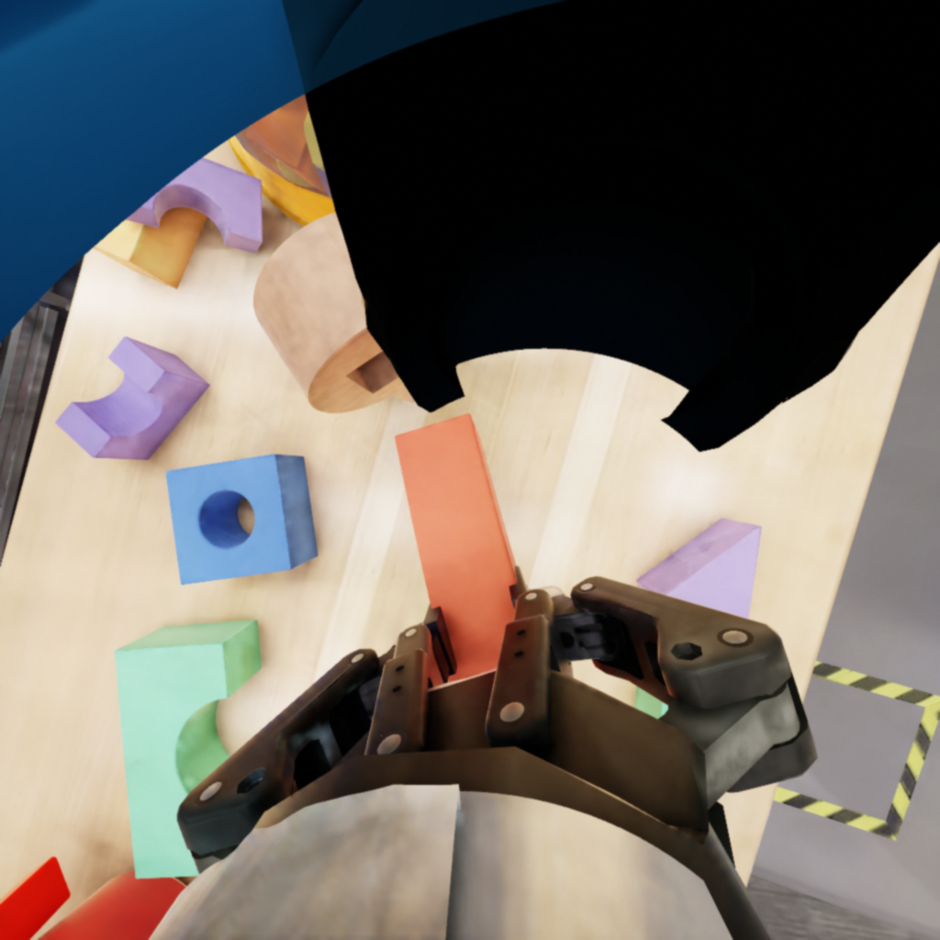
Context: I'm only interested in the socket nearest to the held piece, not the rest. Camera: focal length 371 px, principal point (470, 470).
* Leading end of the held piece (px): (440, 436)
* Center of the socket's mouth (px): (393, 364)
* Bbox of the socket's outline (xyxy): [345, 327, 432, 394]
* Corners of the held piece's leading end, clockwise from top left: (393, 435), (470, 411), (480, 437), (416, 456)
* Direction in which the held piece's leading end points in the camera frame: [-0.25, -0.93, 0.26]
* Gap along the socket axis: 43 mm
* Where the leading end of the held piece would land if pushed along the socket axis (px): (395, 365)
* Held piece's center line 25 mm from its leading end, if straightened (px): (467, 478)

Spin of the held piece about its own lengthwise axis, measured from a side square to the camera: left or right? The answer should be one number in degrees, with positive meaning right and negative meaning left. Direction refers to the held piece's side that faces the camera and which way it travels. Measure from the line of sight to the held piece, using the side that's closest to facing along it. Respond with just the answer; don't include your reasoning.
-8

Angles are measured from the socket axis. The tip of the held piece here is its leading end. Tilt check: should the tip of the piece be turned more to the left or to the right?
left

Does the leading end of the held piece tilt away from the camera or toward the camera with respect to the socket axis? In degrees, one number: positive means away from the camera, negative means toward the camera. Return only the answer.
14

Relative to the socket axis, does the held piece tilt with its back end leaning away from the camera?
No
